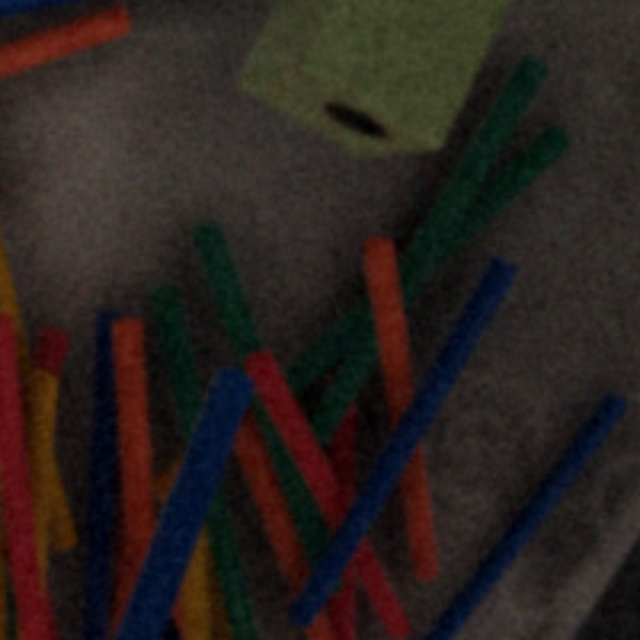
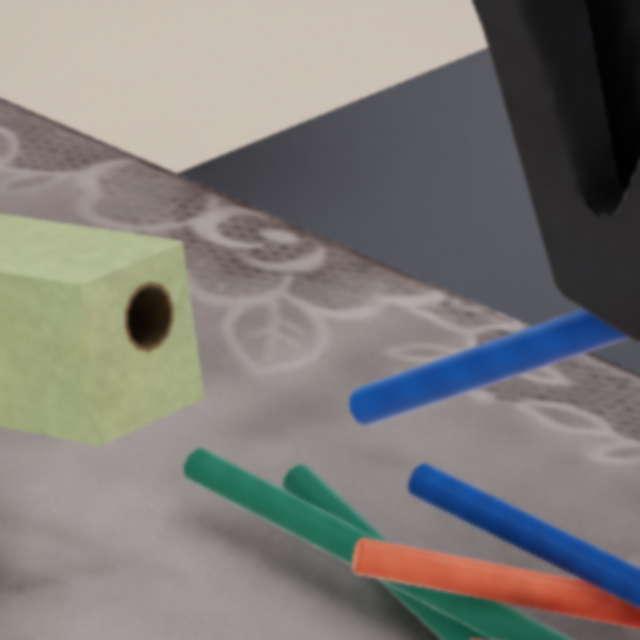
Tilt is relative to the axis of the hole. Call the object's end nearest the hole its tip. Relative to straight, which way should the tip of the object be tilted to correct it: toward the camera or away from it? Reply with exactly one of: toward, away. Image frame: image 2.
toward
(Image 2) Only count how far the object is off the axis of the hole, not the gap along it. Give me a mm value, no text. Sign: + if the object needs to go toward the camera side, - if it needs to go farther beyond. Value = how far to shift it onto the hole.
7
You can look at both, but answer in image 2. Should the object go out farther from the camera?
No
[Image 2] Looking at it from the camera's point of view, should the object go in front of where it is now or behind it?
front
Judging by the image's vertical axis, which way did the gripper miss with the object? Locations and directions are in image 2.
Down
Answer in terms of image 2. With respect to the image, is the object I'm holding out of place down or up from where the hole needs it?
down
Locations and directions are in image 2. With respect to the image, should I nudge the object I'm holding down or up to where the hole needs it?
up
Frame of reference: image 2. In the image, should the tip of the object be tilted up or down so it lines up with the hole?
up
